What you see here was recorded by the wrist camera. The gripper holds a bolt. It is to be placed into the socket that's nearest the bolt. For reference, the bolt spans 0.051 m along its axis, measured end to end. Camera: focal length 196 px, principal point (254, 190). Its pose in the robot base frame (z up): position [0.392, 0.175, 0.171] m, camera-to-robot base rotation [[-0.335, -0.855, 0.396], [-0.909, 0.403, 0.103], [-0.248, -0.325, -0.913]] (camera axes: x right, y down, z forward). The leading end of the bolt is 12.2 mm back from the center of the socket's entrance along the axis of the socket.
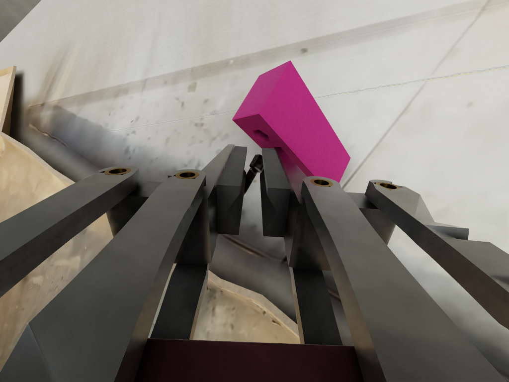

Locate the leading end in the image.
(261, 157)
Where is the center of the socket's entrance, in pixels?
(261, 135)
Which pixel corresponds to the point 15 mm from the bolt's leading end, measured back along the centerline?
(250, 177)
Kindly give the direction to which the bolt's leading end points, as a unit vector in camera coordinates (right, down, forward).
[0.46, -0.86, 0.23]
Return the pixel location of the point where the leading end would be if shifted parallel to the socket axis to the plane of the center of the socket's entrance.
(270, 142)
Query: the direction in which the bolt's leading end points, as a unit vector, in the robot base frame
[0.67, -0.74, -0.05]
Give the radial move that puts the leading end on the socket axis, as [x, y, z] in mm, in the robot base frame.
[4.3, 3.7, 4.4]
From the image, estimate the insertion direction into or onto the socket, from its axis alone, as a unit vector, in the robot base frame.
[0.65, -0.76, 0.00]
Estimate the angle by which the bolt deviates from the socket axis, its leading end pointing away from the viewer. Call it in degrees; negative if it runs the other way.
3
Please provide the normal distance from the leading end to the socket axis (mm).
7.2 mm
